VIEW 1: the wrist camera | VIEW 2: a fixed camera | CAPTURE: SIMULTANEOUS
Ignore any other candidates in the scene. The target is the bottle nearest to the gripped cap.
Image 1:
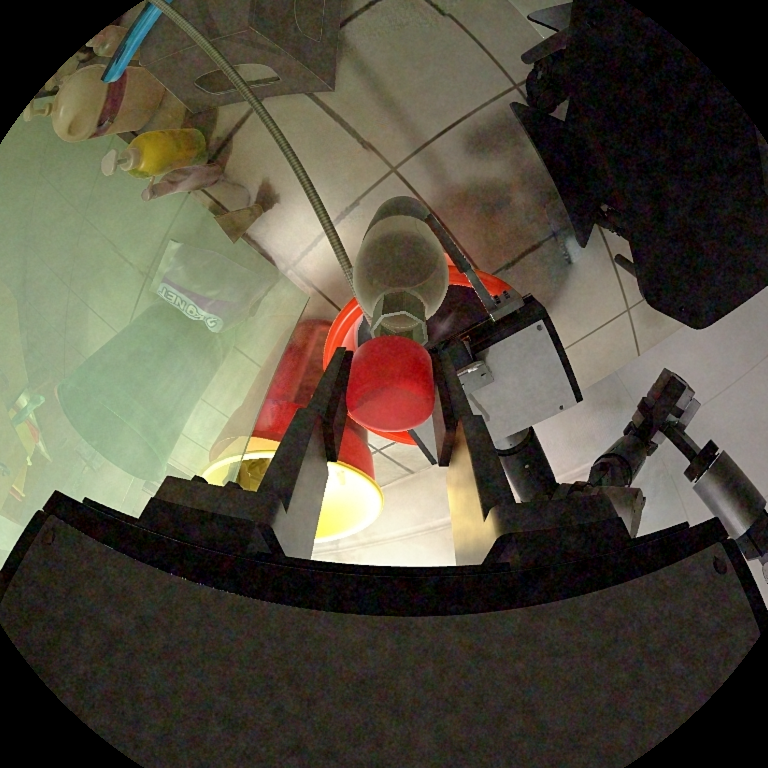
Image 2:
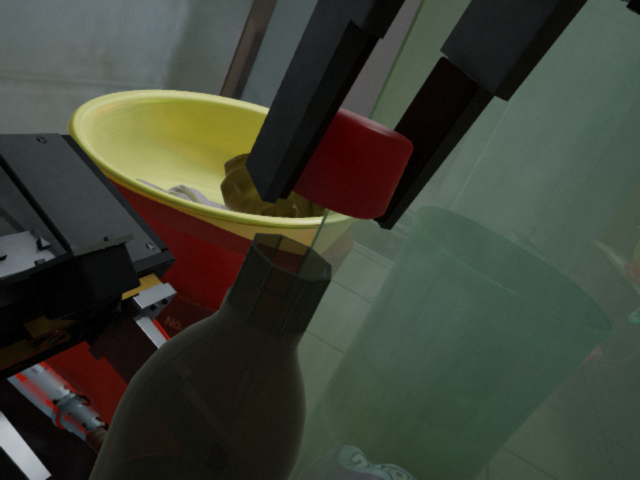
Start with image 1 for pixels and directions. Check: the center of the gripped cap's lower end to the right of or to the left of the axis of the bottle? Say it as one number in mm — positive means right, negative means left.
-2.7
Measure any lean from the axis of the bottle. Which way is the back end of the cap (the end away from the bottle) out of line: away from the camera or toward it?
Away from the camera
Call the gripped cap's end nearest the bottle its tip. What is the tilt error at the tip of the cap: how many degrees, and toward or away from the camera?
5.0° toward the camera
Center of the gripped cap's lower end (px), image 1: (392, 363)
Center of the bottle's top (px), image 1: (399, 336)
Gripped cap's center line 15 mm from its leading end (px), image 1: (390, 392)
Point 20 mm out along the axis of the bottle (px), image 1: (398, 364)
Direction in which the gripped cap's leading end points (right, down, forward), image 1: [0.05, -0.73, 0.68]
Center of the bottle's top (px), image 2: (293, 255)
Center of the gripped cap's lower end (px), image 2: (328, 197)
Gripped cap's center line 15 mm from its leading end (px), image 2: (349, 146)
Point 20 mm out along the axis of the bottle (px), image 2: (322, 194)
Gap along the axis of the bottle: 19.5 mm
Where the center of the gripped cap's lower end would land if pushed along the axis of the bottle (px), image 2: (300, 256)
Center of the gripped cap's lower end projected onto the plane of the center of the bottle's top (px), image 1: (393, 336)
